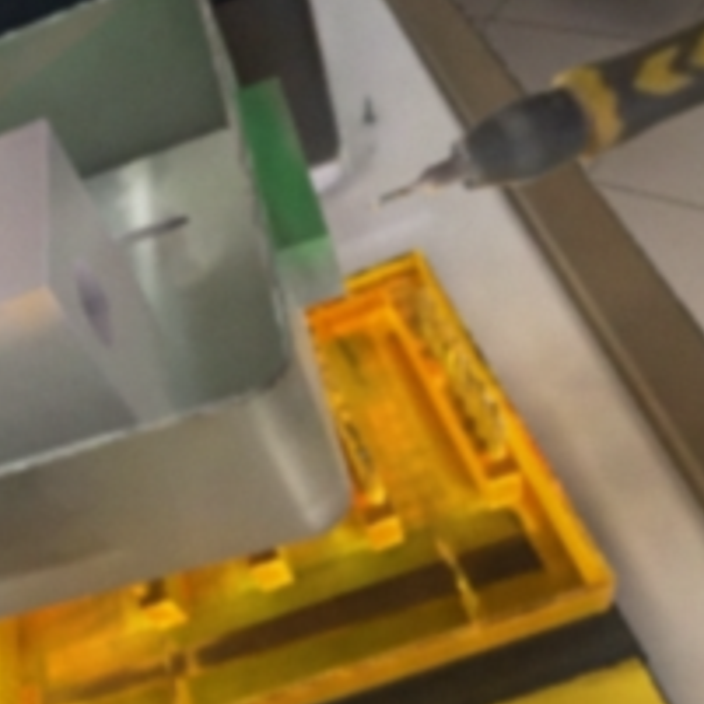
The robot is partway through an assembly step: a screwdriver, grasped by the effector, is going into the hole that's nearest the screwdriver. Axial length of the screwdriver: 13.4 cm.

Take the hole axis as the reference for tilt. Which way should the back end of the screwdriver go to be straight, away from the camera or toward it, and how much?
Toward the camera, 7 degrees.
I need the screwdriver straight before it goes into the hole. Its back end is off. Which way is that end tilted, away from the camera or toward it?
Away from the camera.
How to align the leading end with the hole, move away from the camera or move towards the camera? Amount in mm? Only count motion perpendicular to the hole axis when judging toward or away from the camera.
Hard to tell from this view: probably between 10 mm towards and 1 mm away. I'd look again from closer, or from another side.
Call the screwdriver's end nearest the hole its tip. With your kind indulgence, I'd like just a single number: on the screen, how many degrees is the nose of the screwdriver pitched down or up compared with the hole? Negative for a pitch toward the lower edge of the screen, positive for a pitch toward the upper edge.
-3°
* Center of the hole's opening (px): (95, 304)
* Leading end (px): (369, 206)
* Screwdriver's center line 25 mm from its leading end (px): (508, 147)
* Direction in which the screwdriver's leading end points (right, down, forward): [-0.92, 0.39, 0.05]
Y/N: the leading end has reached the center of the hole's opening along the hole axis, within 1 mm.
No
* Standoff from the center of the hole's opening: 50 mm
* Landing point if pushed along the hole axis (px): (96, 304)
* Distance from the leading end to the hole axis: 0 mm
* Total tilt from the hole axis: 8 degrees
